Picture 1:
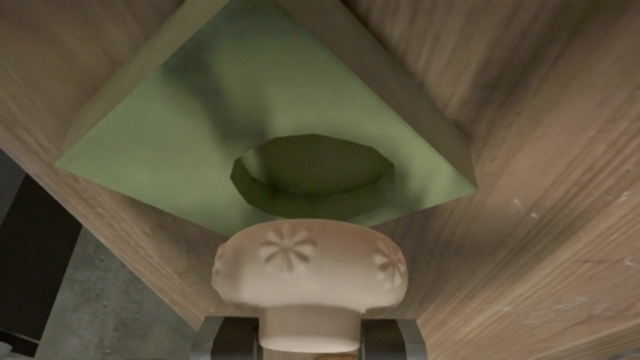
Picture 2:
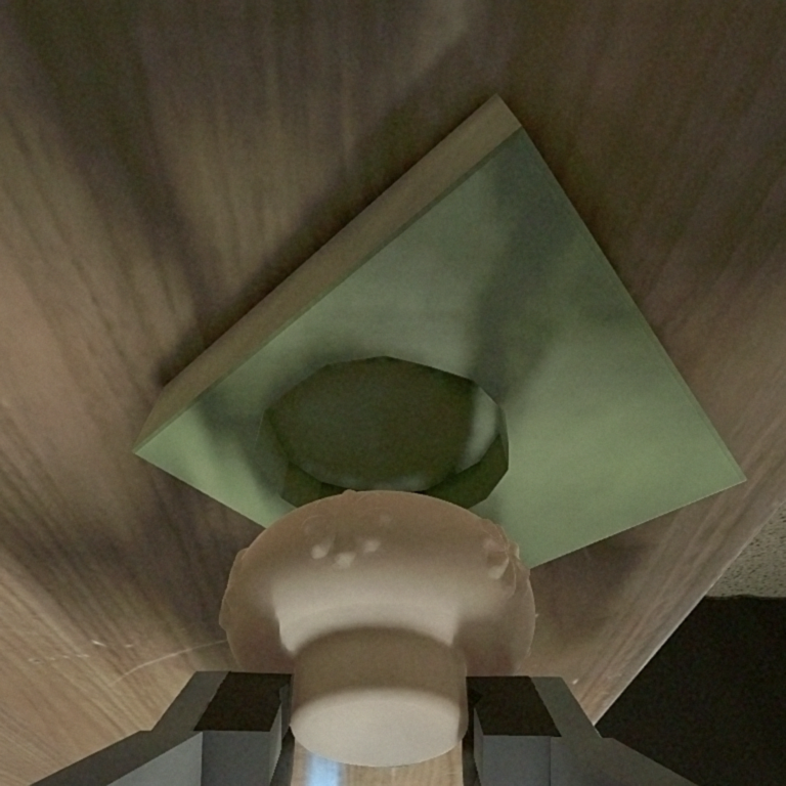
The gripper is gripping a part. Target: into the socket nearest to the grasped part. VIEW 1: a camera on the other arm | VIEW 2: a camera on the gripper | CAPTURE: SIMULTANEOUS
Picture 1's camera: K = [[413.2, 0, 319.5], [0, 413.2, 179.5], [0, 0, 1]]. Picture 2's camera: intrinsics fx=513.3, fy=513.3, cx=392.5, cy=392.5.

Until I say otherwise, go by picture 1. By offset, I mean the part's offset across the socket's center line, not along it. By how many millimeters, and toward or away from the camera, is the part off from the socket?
5 mm toward the camera.
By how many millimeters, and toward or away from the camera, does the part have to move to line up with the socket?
5 mm away from the camera.
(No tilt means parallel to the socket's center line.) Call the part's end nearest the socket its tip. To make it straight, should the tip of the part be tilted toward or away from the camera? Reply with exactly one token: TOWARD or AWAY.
AWAY
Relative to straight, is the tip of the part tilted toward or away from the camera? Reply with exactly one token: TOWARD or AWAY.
TOWARD
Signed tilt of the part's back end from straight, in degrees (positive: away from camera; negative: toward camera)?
+4°
